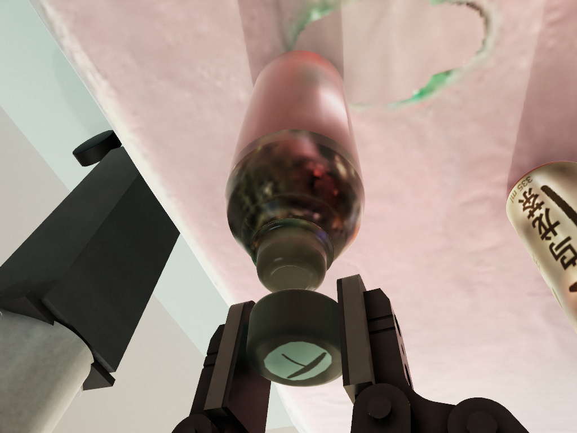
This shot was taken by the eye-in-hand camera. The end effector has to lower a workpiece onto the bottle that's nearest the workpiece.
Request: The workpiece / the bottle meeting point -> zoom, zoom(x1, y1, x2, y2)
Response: zoom(180, 190, 360, 370)
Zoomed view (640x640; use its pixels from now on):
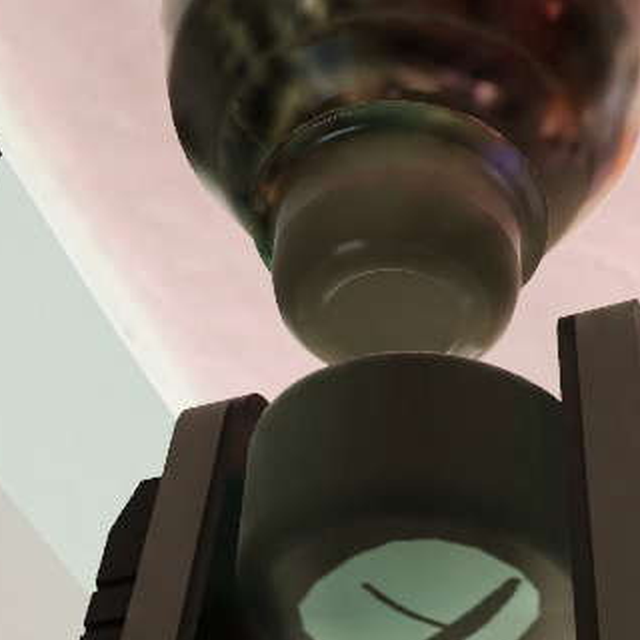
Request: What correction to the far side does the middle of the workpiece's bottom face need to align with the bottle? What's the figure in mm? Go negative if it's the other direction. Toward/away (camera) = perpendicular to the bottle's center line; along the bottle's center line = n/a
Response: 6.3
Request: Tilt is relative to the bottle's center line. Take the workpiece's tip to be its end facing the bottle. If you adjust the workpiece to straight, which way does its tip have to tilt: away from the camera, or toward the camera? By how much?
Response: Away from the camera, 2 degrees
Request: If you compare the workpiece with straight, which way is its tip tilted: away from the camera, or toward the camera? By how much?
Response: Toward the camera, 2 degrees
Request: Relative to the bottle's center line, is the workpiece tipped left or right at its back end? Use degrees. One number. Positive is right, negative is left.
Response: 1
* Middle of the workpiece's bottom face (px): [423, 455]
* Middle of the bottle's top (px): [392, 320]
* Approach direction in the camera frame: [0.07, -0.58, 0.81]
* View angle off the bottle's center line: 45 deg
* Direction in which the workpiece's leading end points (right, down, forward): [0.06, -0.60, 0.80]
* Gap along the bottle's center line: 22.3 mm
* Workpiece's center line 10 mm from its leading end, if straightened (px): [417, 552]
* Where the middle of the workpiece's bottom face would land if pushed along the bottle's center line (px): [434, 277]
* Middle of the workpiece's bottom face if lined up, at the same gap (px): [375, 499]
